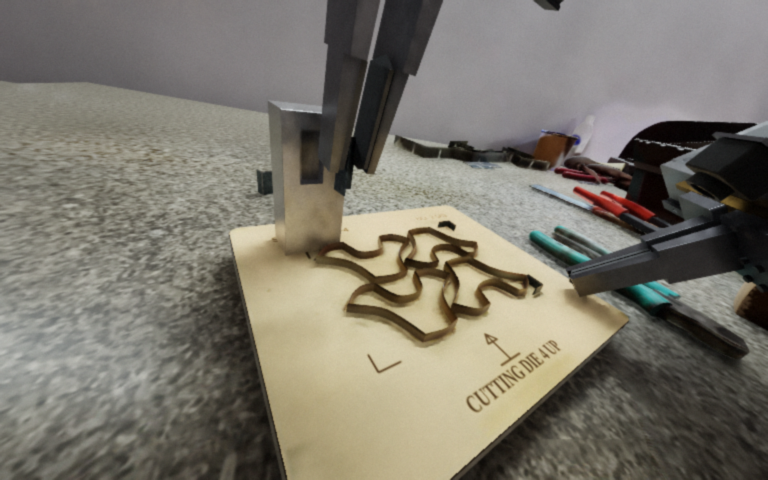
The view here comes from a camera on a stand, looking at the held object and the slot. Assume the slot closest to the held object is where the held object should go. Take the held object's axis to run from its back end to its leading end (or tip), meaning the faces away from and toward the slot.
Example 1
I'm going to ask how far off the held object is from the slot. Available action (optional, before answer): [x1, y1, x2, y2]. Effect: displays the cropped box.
[290, 100, 400, 210]
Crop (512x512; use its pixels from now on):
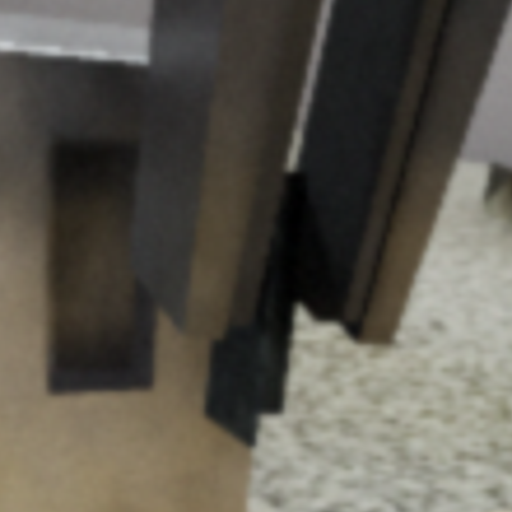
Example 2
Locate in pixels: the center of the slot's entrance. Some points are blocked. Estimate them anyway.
[104, 272]
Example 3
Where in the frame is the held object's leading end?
[254, 295]
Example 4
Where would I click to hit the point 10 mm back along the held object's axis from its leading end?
[299, 318]
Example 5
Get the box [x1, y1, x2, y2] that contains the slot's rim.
[47, 136, 164, 394]
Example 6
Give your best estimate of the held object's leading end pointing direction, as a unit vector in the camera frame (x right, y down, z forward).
[-0.55, -0.44, 0.71]
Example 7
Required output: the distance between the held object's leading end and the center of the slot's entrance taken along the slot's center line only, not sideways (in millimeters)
20
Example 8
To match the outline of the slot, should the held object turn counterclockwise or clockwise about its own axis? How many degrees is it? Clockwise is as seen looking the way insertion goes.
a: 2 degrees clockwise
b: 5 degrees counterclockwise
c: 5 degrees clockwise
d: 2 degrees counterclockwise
b
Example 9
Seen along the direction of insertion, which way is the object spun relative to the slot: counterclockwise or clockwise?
It's spun clockwise.
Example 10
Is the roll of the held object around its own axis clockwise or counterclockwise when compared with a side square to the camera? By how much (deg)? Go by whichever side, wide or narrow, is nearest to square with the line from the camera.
20 degrees counterclockwise
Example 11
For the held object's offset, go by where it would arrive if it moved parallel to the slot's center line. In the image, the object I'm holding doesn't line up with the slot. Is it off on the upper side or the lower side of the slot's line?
upper
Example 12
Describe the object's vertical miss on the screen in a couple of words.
Too far up
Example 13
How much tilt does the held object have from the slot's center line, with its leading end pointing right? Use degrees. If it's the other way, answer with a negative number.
-1
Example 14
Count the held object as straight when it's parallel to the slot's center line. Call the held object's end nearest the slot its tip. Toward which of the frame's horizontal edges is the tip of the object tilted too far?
Toward the bottom edge
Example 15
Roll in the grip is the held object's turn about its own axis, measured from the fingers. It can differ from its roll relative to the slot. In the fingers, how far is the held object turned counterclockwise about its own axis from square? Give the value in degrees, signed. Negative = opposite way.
0
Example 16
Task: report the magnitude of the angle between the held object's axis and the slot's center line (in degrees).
5
